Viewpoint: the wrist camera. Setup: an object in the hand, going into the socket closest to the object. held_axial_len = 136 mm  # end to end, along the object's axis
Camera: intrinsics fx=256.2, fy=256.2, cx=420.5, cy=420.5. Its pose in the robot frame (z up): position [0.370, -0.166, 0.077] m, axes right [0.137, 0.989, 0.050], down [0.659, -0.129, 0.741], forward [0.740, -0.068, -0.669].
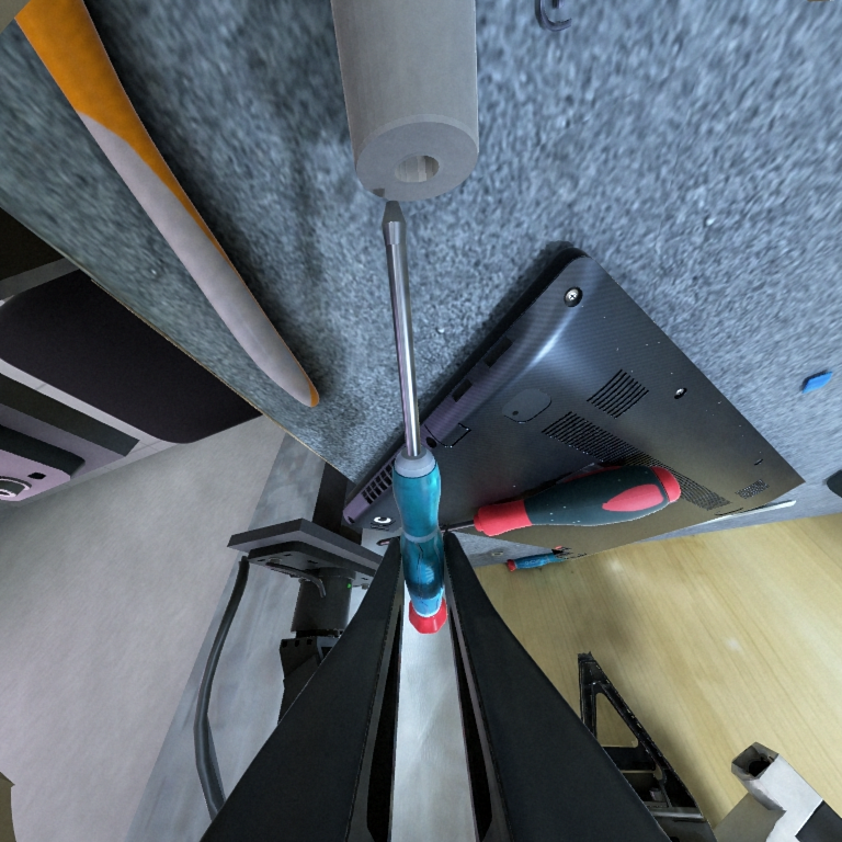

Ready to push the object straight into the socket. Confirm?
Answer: Not yet. Swing the object's tail end 11.2° toward the viewer, pivoting on its leading end. Move the object 4.5 mm to the right and 1.6 mm toward the viewer. Then slide it straight in.
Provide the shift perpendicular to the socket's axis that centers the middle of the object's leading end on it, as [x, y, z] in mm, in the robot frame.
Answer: [-0.6, 4.5, 1.3]
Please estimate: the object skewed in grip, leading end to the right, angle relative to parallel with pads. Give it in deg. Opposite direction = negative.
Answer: -1.9
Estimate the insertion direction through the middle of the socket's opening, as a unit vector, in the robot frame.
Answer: [-0.86, 0.04, -0.50]
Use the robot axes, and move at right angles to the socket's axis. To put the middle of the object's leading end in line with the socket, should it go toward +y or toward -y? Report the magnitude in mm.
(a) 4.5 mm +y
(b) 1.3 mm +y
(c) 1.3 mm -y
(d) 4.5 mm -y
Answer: a
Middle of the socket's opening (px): (416, 170)
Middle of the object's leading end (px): (391, 201)
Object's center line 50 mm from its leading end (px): (416, 449)
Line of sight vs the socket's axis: 63.6°
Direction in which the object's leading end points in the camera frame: [-0.07, -0.87, -0.49]
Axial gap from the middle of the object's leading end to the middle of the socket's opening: 2.9 mm
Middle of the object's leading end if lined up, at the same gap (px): (418, 193)
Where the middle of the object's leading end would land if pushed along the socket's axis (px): (389, 179)
